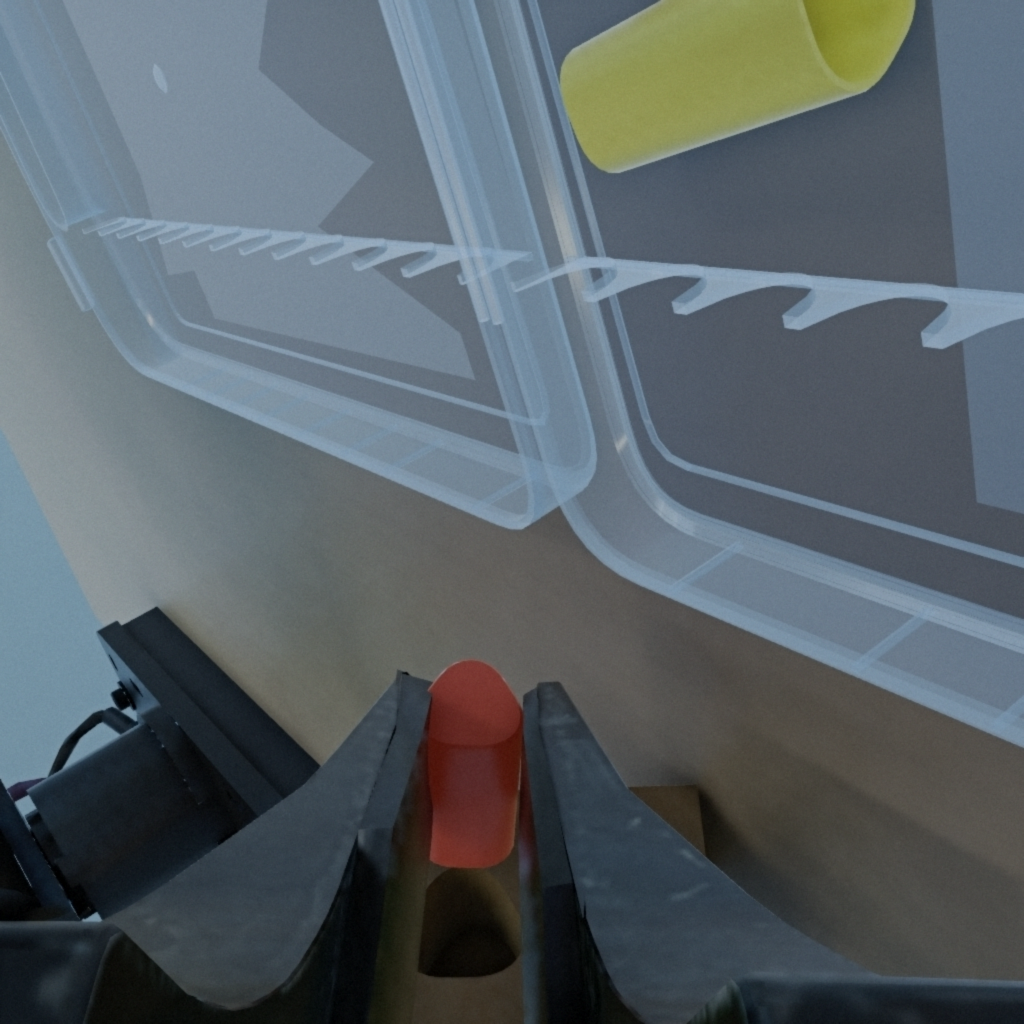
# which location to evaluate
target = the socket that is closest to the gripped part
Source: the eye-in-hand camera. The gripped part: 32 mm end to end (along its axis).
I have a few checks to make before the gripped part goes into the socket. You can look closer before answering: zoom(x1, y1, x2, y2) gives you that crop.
zoom(250, 554, 720, 1024)
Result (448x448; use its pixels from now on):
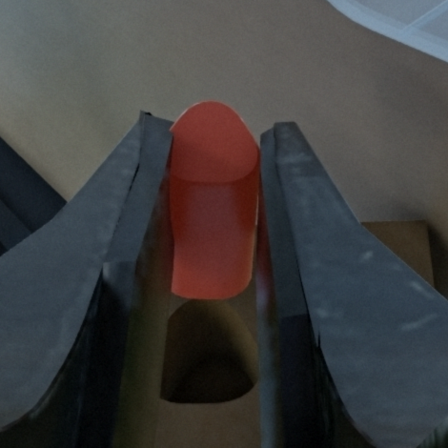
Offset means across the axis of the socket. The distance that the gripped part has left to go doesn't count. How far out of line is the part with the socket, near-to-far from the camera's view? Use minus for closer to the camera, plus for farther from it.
+1.9 mm
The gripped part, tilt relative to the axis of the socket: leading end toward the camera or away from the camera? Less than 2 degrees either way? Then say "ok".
Away
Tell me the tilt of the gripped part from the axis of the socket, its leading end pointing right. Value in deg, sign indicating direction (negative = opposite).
-5
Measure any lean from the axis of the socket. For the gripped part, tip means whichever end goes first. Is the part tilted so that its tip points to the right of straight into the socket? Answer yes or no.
no
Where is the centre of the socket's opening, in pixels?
[202, 353]
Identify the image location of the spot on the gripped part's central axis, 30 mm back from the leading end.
[209, 153]
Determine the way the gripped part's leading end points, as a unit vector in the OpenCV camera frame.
[-0.04, 0.64, 0.77]
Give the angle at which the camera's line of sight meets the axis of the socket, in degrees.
29 degrees
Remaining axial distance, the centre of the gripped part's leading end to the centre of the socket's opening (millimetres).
21.3 mm
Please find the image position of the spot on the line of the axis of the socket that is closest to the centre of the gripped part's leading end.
[187, 277]
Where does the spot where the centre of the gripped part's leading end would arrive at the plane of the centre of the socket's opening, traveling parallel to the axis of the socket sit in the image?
[219, 338]
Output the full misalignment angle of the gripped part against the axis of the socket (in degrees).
10 degrees
